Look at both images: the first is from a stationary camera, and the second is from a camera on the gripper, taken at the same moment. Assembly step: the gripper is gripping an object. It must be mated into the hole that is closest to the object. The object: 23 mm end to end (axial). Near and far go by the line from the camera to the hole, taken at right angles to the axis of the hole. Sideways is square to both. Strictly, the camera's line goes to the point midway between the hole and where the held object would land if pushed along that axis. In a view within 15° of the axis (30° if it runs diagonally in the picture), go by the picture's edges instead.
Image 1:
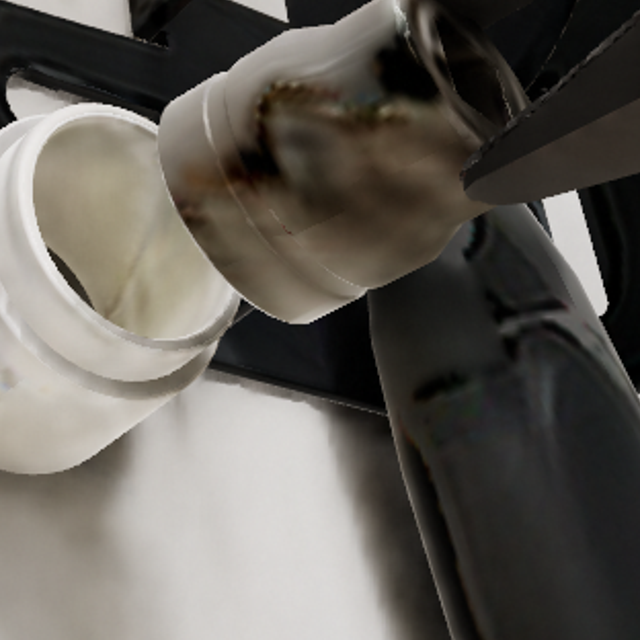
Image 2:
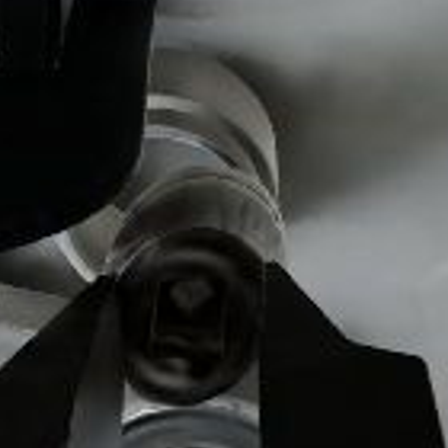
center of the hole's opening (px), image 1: (137, 224)
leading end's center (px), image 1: (239, 213)
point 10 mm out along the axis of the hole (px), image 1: (208, 162)
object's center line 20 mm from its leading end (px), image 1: (438, 92)
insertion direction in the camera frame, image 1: [-0.61, 0.59, 0.53]
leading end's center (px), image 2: (198, 253)
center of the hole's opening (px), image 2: (159, 218)
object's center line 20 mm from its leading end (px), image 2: (192, 323)
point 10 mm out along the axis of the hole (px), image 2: (155, 265)
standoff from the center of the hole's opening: 10.6 mm
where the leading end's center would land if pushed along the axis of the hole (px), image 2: (200, 204)
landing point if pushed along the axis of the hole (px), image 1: (161, 278)

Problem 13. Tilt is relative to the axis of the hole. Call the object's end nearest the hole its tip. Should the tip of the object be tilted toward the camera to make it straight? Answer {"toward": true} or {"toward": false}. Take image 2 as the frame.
{"toward": true}

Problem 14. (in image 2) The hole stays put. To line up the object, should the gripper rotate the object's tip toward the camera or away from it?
Rotate the tip 11° toward the camera.

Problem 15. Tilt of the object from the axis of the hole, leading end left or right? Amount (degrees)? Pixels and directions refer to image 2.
right, 1°

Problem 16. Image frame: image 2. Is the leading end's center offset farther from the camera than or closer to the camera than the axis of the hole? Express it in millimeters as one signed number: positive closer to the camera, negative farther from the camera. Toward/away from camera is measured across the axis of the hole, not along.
2.2

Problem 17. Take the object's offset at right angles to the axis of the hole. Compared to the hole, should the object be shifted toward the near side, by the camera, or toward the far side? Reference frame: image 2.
Toward the far side, 2.2 mm.

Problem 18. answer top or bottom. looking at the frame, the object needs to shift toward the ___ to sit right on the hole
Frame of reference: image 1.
top

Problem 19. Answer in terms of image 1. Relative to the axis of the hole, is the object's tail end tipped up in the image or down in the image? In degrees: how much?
down, 8°

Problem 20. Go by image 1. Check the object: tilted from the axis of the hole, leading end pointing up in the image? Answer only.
yes
